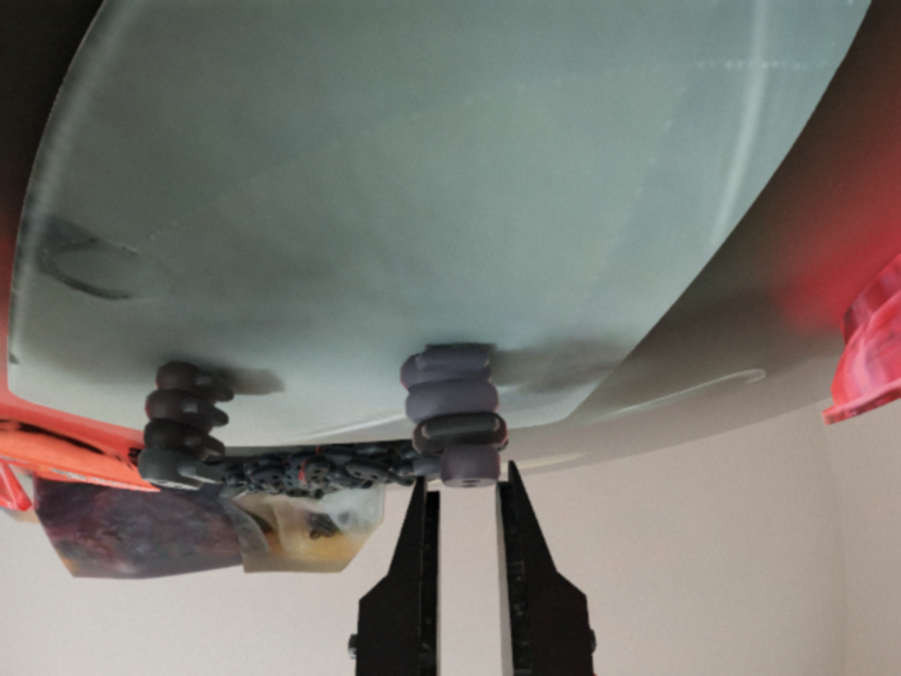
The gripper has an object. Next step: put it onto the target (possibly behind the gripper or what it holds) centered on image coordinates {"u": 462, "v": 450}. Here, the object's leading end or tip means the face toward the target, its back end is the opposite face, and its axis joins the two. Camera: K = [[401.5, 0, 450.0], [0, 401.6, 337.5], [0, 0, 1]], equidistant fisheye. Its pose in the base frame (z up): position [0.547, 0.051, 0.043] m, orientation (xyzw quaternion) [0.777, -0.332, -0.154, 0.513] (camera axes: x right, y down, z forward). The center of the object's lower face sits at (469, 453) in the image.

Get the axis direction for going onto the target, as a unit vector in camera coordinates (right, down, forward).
[-0.10, -0.90, 0.43]

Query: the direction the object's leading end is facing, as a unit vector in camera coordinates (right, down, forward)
[-0.01, -0.89, 0.46]

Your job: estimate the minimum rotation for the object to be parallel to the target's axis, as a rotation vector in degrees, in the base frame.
[5, 2, 0]

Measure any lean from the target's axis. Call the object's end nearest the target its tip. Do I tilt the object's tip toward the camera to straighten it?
Yes.

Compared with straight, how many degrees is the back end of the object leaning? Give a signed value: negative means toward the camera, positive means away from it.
-2°

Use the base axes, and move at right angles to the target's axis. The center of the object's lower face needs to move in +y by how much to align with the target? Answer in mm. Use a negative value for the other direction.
1.0

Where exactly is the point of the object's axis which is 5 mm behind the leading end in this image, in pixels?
(469, 474)

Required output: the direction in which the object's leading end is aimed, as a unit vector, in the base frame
[0.04, -0.09, -1.00]

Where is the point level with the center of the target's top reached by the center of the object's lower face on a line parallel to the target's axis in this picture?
(469, 449)

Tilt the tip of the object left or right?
Left

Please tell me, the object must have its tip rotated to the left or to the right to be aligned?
To the left.

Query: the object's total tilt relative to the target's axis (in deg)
6
